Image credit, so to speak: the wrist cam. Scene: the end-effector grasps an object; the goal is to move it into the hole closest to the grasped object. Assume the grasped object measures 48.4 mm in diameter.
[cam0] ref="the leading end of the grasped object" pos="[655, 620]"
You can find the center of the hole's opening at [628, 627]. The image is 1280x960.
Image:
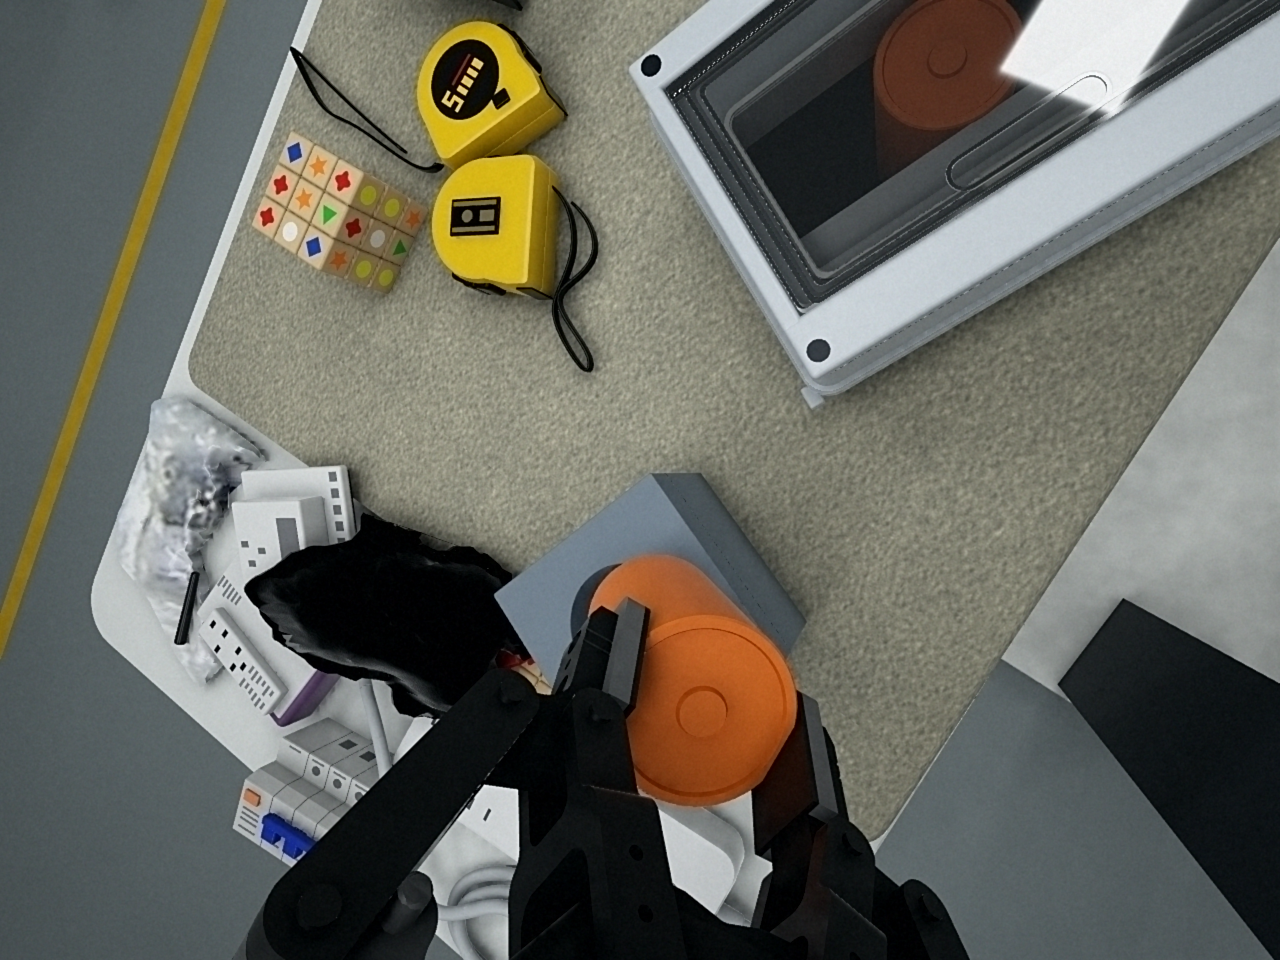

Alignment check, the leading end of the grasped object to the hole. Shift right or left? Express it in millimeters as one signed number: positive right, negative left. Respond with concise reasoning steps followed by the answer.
Leading end at [655, 620], hole at [628, 627]
Gap along the axis ≈ 32.6 mm
Pushed straight in, it lands at [680, 604]
Its miss has a component of 52.8 px right
Scale that way ≈ 2.34 px/mm
Offset = 52.8 / 2.34 = 22.6 mm
=> -22.6
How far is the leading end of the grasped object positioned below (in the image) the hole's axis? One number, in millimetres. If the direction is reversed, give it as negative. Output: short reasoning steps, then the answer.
Leading end at [655, 620], hole at [628, 627]
Gap along the axis ≈ 32.6 mm
Pushed straight in, it lands at [680, 604]
Its miss has a component of 26.6 px up in the image
Scale that way ≈ 2.45 px/mm
Offset = 26.6 / 2.45 = 10.9 mm
=> -10.9
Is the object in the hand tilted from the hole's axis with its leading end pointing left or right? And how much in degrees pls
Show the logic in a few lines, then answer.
Leading end at [655, 620]
50 mm back along its center line: [680, 669]
If it were straight, that would be at [601, 656]
The difference has a component of 72.8 px right
At about 3.28 px/mm, that's 72.8 / 3.28 = 22.2 mm
Its tail end leans asin(22.2 / 50) = 26° that way, so its leading end points left
=> left, 26°
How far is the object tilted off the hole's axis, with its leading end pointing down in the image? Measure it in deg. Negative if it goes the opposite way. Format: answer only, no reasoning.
-4
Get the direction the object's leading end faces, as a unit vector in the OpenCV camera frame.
[-0.12, -0.08, 0.99]
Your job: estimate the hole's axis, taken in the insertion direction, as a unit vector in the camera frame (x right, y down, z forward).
[0.33, -0.01, 0.94]
